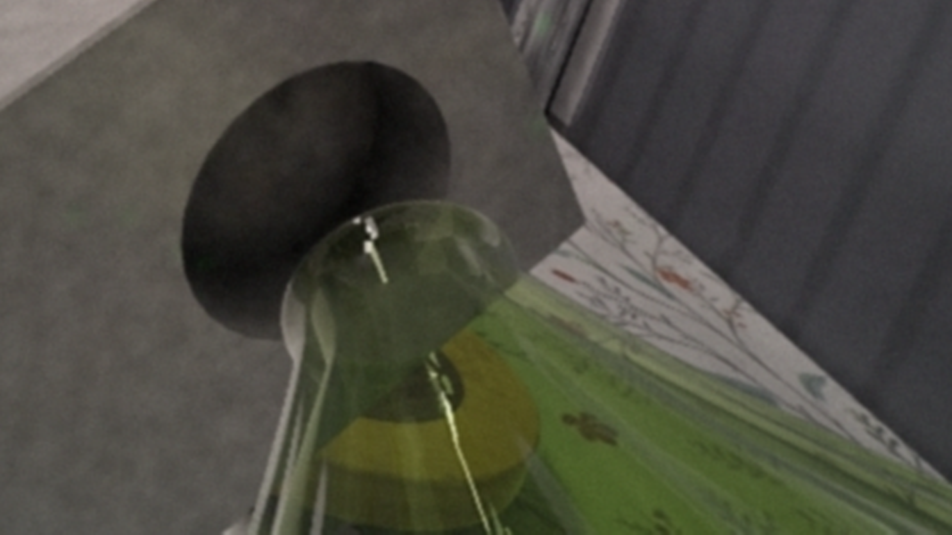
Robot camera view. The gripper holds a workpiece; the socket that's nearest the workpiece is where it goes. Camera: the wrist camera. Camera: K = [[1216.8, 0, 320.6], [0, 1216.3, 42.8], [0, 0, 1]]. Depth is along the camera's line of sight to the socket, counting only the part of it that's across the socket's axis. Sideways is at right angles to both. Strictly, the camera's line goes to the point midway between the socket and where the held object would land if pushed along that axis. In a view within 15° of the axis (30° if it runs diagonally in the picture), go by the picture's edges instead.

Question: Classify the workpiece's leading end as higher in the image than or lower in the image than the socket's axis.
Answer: lower
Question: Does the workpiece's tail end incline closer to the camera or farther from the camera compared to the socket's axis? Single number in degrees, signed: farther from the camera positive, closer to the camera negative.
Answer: -6
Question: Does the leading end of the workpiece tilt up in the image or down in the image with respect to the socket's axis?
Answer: up
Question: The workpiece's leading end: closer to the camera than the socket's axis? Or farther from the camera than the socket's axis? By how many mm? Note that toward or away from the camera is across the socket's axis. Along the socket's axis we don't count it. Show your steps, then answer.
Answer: Leading end at (398, 291), socket at (323, 205)
Gap along the axis ≈ 13.5 mm
Pushed straight in, it lands at (342, 239)
Its miss has a component of 36.6 px farther from the camera
Scale that way ≈ 5.49 px/mm
Offset = 36.6 / 5.49 = 6.7 mm
=> farther, 6.7 mm
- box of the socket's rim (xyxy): [182, 61, 450, 340]
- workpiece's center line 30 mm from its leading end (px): (478, 485)
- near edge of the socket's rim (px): (233, 120)
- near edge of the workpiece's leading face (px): (330, 224)
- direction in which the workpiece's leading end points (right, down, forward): [-0.23, -0.50, 0.83]
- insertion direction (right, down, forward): [-0.50, -0.36, 0.79]
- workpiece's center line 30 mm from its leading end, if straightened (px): (555, 439)
